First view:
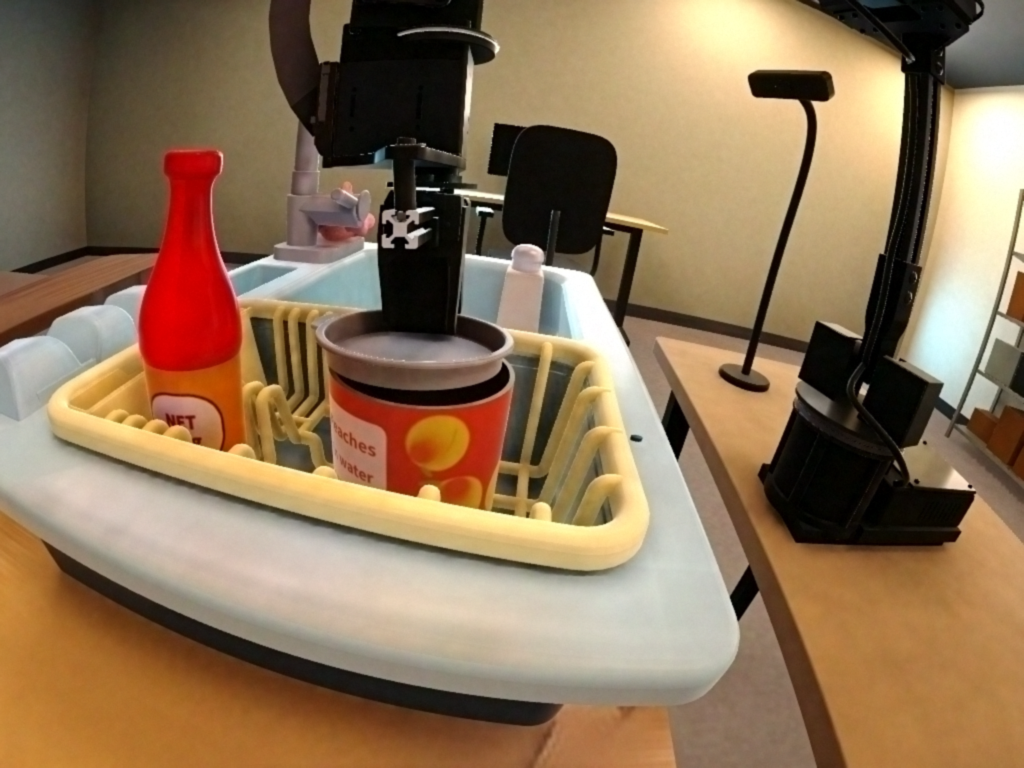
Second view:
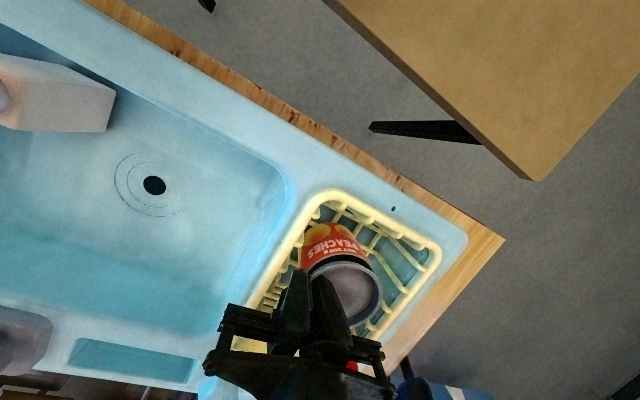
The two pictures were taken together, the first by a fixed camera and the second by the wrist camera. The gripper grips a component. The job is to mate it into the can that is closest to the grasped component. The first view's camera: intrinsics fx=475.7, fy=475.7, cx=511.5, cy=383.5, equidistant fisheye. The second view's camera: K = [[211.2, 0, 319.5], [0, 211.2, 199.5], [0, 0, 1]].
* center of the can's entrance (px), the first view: [422, 364]
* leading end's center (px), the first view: [413, 356]
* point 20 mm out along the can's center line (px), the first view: [426, 307]
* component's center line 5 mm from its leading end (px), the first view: [414, 341]
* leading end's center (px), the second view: [339, 291]
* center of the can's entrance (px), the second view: [338, 285]
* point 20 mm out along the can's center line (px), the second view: [345, 305]
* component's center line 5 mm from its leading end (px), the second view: [340, 296]
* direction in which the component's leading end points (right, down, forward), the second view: [-0.08, -0.34, 0.94]
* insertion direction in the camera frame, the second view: [-0.15, -0.34, 0.93]
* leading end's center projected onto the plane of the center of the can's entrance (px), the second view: [338, 288]
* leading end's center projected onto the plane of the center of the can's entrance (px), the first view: [413, 365]
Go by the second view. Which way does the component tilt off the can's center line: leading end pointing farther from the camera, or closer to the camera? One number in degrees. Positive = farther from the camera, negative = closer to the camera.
1.3
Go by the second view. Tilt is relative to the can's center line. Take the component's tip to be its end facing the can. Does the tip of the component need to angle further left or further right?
Further left
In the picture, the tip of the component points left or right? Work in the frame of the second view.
right
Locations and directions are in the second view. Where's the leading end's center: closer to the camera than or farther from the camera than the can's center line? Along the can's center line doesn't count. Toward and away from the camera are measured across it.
farther
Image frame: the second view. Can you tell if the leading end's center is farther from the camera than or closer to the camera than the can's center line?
farther
